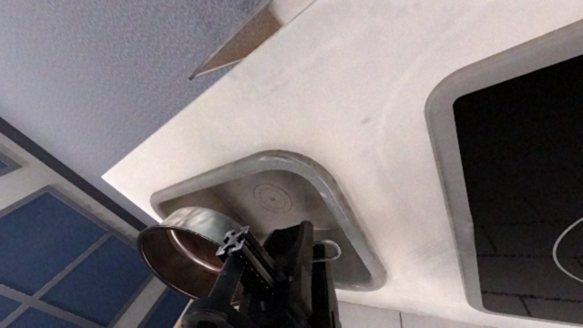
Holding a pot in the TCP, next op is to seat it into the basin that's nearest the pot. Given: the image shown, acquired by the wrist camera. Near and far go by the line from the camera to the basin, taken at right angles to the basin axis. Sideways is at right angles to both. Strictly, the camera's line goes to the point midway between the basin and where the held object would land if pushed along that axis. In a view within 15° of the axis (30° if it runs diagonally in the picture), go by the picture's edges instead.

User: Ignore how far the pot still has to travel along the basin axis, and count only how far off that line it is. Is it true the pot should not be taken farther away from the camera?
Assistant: No

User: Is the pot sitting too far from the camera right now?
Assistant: No

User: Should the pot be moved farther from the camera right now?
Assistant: Yes

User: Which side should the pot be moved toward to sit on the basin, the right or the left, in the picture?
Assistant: right

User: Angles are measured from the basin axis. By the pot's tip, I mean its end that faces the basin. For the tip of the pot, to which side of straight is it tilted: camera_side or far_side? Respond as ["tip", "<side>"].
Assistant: ["tip", "far_side"]
